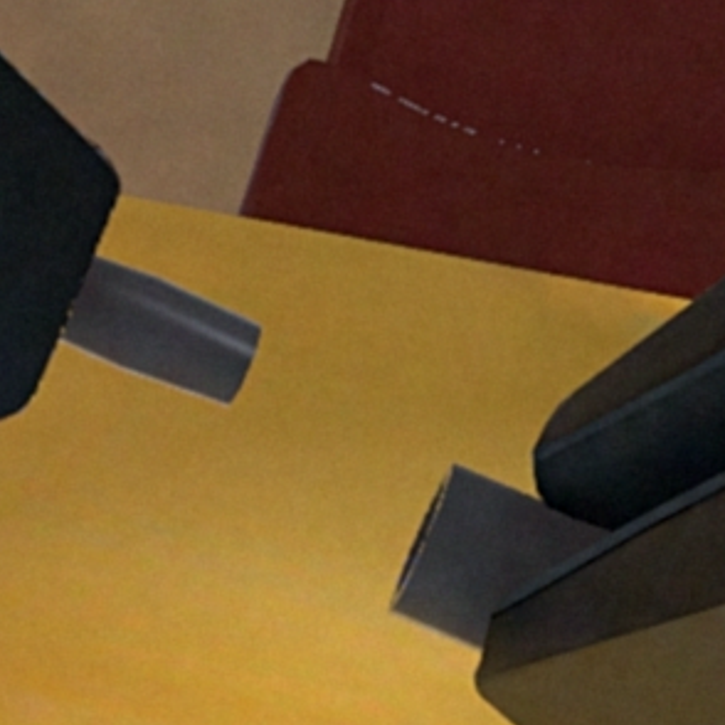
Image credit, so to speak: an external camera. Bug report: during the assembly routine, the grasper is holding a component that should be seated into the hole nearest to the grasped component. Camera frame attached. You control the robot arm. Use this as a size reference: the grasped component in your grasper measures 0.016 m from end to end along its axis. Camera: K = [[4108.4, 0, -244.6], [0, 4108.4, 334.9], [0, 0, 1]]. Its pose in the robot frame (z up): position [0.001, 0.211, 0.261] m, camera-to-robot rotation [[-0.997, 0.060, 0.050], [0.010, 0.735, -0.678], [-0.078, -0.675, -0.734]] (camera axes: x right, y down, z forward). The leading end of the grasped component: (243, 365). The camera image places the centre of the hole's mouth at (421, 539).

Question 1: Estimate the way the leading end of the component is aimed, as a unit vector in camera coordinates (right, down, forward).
[0.93, 0.37, 0.04]

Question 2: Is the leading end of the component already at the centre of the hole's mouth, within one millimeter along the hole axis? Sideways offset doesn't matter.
no

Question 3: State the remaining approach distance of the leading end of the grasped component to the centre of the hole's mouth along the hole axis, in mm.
12.0 mm

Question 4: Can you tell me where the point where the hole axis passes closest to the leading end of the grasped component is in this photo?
(208, 446)

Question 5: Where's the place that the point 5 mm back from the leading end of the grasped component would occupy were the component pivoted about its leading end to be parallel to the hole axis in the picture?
(155, 327)

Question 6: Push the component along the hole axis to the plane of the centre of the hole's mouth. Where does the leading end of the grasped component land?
(457, 458)

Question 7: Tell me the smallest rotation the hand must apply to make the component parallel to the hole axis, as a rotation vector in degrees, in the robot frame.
[4, 5, -7]

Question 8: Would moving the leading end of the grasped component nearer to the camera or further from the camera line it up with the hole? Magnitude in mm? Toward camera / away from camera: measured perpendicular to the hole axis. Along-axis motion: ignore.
Unclear from this view: probably between 9.0 mm nearer and 2.0 mm further. I'd look again from closer, or from another side.

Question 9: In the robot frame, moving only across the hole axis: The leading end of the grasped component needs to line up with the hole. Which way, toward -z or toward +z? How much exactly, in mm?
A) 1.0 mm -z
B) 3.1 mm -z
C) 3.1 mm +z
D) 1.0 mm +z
B

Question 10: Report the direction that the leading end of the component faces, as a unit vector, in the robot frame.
[-0.90, 0.25, -0.36]

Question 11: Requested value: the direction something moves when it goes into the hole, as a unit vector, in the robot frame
[-0.89, 0.38, -0.25]

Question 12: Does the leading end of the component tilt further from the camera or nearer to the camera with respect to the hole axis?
further

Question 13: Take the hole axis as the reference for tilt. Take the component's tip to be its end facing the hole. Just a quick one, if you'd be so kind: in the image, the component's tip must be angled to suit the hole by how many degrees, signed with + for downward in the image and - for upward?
+2°

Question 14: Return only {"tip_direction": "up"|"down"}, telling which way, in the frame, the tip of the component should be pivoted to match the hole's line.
{"tip_direction": "down"}

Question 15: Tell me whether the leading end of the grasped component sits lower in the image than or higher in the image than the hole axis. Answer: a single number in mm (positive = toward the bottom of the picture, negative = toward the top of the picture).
-4.6

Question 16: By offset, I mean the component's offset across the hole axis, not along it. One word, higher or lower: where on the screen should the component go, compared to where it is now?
lower
